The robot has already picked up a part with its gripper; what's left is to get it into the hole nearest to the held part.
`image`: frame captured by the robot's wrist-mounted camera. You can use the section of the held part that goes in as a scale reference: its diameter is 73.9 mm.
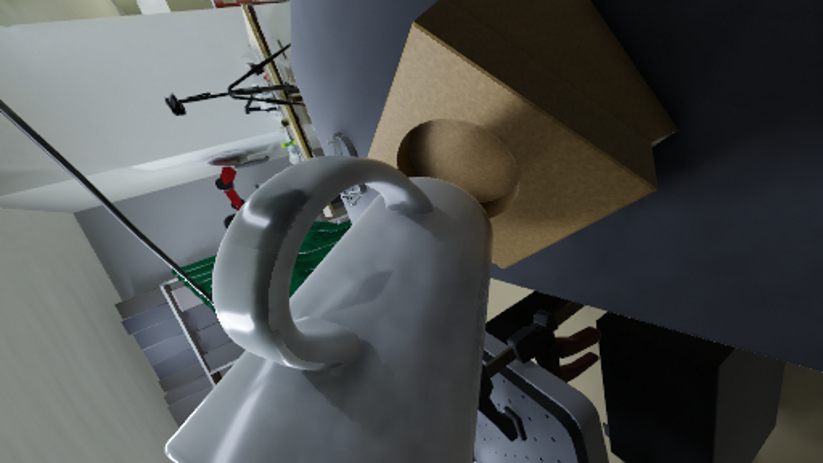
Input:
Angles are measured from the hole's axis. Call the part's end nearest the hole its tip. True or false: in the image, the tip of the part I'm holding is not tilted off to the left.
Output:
False
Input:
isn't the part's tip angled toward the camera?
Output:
no
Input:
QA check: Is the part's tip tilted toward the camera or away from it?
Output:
The tip is tilted 11° away from the camera.
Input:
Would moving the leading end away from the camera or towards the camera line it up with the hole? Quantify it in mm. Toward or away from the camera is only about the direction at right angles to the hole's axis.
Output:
Towards, 16.3 mm
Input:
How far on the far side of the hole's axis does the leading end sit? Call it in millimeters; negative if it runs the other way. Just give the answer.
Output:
+16.3
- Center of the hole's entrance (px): [453, 177]
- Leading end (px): [430, 229]
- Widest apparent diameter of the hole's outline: 127 px
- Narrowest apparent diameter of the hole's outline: 97 px
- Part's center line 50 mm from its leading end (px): [401, 297]
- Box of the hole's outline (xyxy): [397, 119, 519, 221]
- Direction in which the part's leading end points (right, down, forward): [0.32, -0.64, 0.70]
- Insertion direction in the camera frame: [0.39, -0.74, 0.55]
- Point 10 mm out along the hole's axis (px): [448, 188]
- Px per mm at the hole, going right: 1.7
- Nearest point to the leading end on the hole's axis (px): [437, 212]
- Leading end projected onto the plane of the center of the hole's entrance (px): [446, 195]
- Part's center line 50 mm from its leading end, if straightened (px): [395, 304]
